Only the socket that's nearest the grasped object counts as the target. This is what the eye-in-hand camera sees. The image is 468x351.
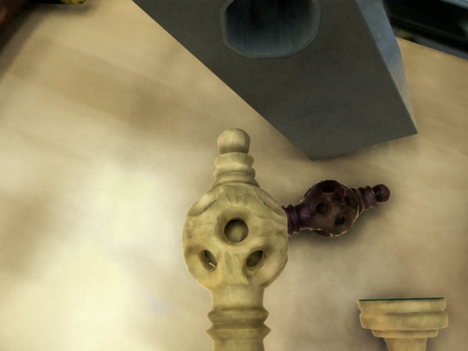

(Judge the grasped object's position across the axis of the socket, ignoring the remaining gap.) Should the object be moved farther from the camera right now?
No

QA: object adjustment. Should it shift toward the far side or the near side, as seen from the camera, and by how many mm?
Near side, 1.7 mm

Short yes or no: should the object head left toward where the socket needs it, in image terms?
No

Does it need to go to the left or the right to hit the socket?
right
